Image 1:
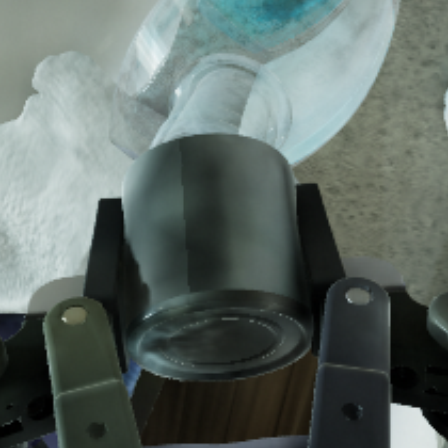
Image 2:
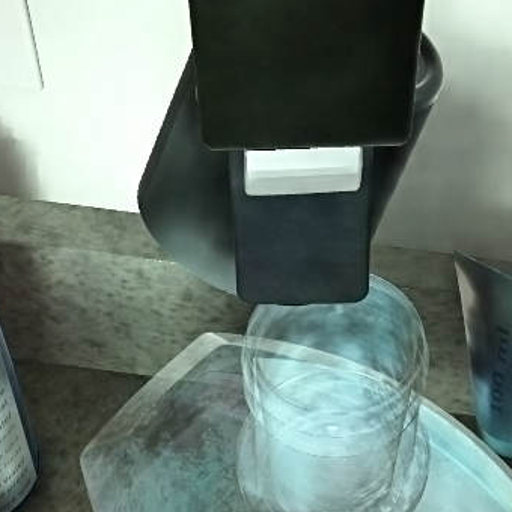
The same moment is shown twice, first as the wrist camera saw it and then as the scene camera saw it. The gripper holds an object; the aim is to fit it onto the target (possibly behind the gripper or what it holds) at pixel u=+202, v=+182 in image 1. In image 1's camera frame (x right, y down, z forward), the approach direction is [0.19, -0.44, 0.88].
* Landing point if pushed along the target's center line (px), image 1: (225, 138)
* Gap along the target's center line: 23.2 mm
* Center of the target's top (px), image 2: (334, 336)
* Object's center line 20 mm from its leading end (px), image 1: (214, 255)
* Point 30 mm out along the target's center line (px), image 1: (177, 247)

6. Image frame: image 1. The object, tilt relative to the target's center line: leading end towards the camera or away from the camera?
Towards

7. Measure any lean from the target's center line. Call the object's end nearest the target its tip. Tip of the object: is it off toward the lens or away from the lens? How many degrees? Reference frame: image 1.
Toward the lens, 16.2°

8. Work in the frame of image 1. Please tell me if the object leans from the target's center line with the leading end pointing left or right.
Left
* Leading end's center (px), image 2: (250, 228)
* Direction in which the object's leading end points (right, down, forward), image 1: [-0.08, -0.74, 0.67]

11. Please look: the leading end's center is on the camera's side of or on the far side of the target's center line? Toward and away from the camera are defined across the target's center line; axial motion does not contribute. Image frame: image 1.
Camera's side
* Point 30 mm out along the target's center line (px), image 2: (335, 233)
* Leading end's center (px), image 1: (208, 184)
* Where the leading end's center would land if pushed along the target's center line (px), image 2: (255, 307)

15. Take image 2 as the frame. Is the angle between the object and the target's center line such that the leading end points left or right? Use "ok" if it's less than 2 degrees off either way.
Left

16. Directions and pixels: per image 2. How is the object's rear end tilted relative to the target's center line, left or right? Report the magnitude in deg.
21.5 degrees right
